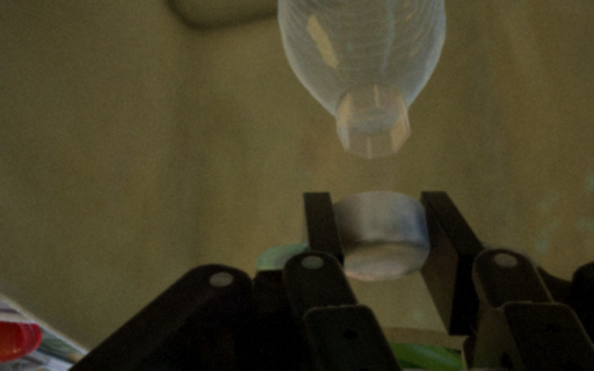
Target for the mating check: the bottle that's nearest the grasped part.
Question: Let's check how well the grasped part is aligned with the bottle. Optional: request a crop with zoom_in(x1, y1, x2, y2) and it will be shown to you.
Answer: zoom_in(220, 40, 460, 280)
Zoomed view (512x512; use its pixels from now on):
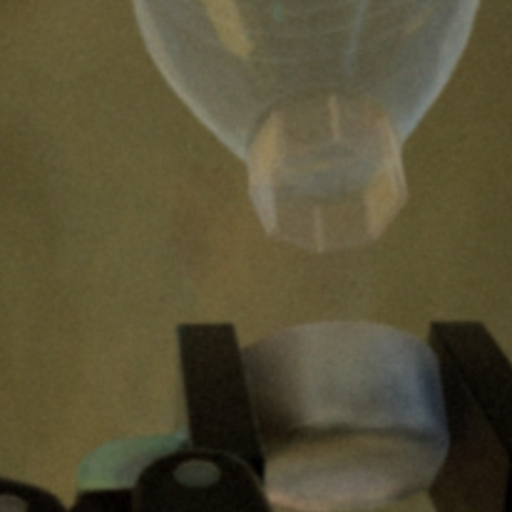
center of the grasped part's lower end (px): [328, 372]
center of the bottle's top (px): [328, 198]
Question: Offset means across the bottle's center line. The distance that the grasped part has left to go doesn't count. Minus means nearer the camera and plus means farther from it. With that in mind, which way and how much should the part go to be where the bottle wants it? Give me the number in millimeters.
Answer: +2 mm
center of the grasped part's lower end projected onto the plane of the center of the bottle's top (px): [311, 188]
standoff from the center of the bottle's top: 35 mm
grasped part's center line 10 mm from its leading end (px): [335, 443]
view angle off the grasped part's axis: 62°
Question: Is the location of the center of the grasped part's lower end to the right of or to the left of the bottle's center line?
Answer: left
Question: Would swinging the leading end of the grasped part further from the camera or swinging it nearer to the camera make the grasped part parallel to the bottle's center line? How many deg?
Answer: 13° further
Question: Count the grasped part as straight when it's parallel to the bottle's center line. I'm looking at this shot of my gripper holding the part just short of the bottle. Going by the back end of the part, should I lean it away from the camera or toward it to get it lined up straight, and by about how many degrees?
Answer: Toward the camera, 13°
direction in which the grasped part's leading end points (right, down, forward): [-0.02, -0.86, 0.51]
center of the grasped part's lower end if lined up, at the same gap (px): [347, 381]
